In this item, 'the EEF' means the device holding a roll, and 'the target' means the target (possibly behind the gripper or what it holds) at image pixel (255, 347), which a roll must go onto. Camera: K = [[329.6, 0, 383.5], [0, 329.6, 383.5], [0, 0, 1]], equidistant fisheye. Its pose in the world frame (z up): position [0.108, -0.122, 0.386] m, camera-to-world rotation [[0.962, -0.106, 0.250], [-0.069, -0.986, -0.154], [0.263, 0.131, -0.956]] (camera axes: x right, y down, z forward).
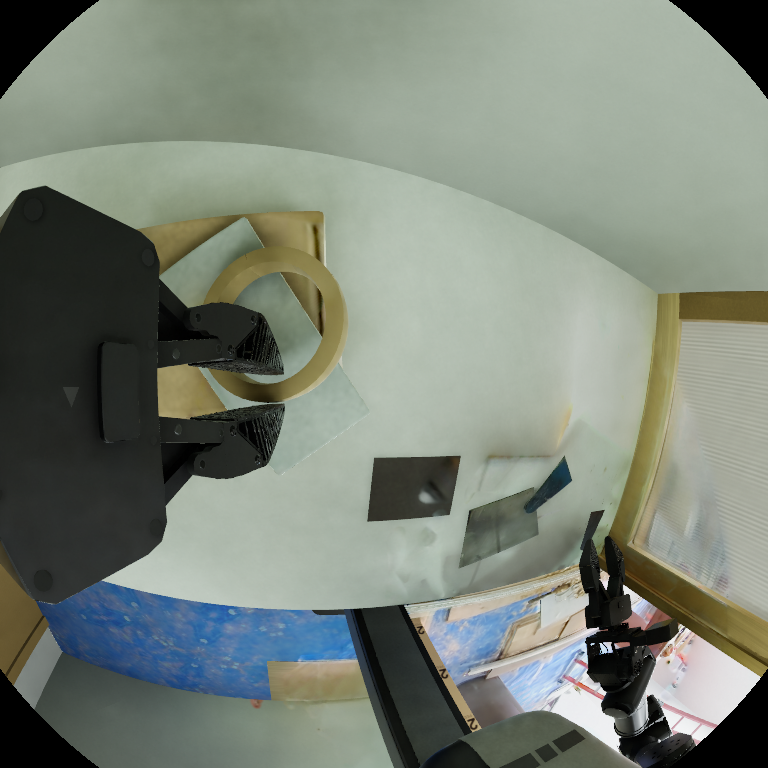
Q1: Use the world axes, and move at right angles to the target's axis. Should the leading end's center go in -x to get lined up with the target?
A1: Yes
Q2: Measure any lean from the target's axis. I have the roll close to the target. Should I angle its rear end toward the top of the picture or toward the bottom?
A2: Bottom
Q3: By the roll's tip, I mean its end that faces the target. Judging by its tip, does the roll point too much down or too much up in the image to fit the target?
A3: down
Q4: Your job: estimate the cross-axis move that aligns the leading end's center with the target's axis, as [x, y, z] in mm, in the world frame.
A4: [-18.0, -12.4, 0.0]
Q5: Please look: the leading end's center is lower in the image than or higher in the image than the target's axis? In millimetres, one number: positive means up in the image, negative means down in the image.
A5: 13.6
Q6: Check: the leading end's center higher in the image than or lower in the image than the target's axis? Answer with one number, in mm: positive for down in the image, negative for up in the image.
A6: -13.6
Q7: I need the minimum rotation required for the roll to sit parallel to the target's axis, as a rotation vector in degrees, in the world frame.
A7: [10, 17, 0]
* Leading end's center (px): [276, 326]
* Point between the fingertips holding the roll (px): [277, 389]
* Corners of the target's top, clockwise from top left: [148, 283], [244, 215], [371, 412], [279, 477]
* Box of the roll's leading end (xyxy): [213, 257, 348, 400]
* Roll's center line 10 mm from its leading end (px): [270, 323]
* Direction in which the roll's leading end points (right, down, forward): [0.04, 0.01, 1.00]
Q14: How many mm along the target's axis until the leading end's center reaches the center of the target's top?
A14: Hard to tell when looking along the axis: about 4 to 29 mm. A look from the side would help.
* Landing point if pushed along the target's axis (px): [278, 327]
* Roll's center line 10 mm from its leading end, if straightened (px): [275, 326]
